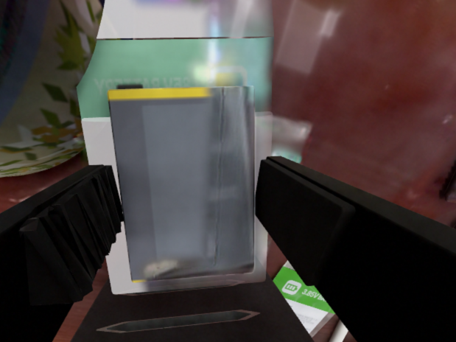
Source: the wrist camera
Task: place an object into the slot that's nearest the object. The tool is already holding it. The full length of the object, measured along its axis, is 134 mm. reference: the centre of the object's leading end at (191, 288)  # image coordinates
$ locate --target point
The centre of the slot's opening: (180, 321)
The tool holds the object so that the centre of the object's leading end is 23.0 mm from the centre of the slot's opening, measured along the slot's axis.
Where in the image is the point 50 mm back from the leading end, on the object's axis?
(184, 195)
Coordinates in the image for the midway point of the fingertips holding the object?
(188, 191)
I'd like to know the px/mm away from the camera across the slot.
1.6
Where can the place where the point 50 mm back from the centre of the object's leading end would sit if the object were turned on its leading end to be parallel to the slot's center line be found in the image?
(184, 198)
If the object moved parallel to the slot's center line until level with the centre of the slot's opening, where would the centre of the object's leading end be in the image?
(194, 320)
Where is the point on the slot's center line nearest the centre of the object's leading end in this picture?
(176, 290)
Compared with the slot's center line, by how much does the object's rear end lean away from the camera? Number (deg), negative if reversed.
11
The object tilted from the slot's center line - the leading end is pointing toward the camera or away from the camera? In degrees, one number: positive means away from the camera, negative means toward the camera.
-11
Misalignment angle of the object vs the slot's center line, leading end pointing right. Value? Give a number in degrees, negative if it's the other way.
-1
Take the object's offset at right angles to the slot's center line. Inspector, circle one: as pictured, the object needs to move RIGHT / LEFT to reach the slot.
Left
